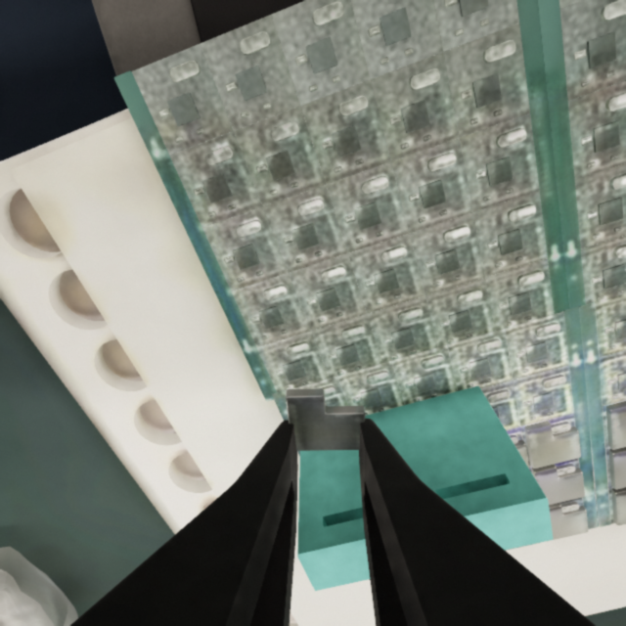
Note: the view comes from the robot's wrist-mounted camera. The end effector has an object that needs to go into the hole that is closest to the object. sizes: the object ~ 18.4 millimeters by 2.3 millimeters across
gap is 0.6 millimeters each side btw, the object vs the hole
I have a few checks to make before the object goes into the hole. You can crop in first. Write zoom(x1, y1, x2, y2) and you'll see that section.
zoom(210, 390, 430, 610)
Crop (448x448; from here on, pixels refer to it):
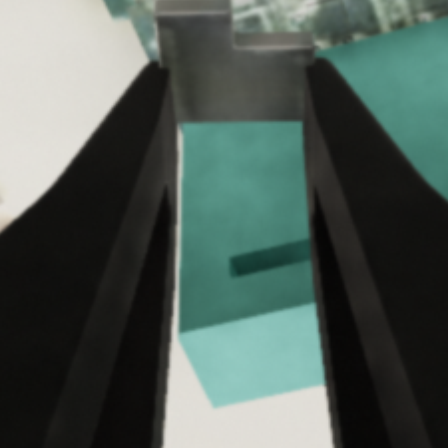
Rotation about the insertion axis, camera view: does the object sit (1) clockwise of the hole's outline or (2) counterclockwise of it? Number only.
1
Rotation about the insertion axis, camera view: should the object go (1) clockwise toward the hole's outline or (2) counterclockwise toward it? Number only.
2
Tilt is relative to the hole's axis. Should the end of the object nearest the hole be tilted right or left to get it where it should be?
right
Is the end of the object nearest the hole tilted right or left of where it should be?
left
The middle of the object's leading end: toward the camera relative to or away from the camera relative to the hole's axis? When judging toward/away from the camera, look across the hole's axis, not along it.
Toward
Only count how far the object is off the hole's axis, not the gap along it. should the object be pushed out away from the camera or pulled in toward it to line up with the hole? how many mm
pushed out away from the camera, 1.7 mm
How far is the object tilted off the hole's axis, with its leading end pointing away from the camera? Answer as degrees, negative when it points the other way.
+14
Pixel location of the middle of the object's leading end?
(239, 115)
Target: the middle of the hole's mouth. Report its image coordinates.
(296, 252)
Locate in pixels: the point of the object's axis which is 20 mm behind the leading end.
(234, 5)
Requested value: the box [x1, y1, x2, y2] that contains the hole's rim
[229, 225, 366, 278]
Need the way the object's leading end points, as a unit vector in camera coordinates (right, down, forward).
[0.05, 0.80, 0.59]
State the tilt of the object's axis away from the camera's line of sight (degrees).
37°
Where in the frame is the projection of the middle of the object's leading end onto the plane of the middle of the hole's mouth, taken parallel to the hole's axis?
(298, 262)
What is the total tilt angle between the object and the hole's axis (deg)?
19°
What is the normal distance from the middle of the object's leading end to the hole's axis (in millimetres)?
1.7 mm
